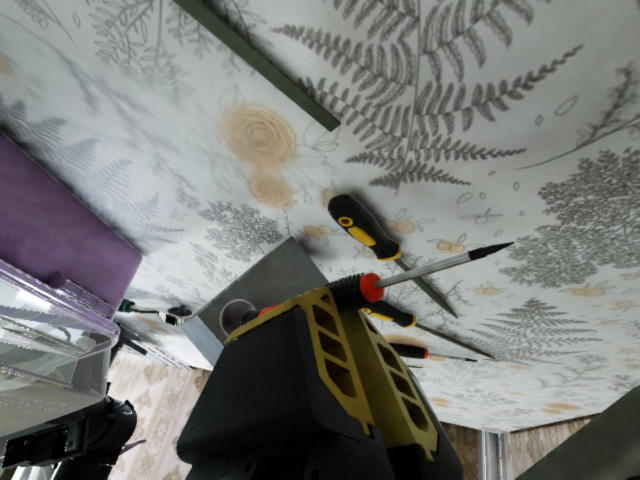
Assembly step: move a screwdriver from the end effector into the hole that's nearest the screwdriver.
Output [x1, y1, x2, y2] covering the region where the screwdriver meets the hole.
[200, 280, 300, 380]
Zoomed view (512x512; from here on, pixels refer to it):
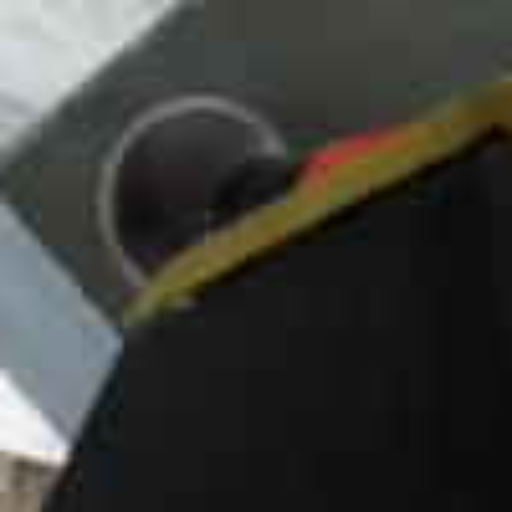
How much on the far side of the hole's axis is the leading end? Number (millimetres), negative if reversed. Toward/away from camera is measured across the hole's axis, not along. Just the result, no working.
1.2
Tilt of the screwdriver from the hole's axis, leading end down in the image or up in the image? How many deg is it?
2 degrees up
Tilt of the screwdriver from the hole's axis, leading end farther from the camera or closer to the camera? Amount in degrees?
5 degrees closer
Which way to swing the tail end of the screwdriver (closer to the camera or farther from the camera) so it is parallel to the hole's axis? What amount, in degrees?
5 degrees closer
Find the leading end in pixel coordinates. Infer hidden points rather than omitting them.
(265, 229)
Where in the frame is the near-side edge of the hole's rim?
(116, 239)
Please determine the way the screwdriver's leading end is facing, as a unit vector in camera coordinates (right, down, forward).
[-0.62, 0.32, 0.71]
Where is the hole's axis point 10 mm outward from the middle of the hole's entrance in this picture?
(238, 186)
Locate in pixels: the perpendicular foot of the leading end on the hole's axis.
(237, 187)
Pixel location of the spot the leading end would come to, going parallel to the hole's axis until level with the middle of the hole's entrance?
(231, 243)
